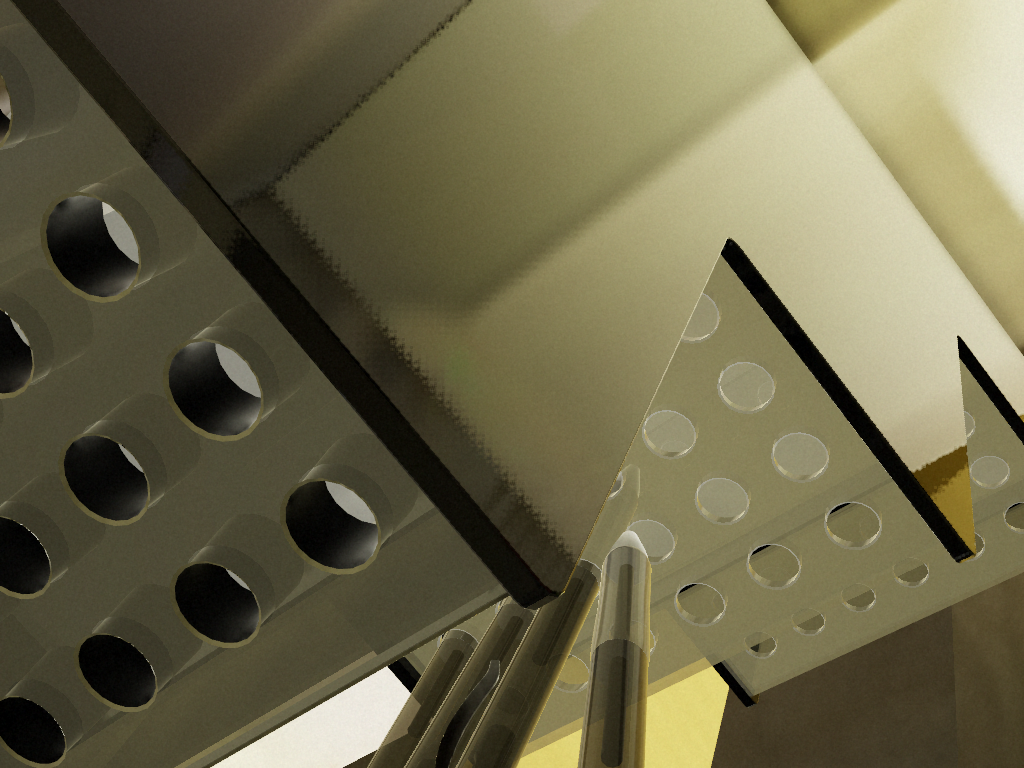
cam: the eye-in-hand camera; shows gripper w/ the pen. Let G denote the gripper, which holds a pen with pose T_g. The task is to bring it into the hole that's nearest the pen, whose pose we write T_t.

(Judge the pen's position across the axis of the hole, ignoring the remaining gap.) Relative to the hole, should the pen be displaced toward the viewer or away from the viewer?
Away from the viewer
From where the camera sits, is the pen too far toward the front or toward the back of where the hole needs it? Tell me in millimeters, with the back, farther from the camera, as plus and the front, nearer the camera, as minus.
-0.8 mm
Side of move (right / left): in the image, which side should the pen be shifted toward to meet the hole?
Right
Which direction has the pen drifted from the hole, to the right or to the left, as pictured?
It has drifted to the left.
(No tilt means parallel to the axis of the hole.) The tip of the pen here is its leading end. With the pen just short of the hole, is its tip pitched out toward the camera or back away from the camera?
Back away from the camera
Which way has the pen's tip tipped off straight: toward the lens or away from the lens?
Away from the lens, by 9°.
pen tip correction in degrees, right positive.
8
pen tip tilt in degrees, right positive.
-8
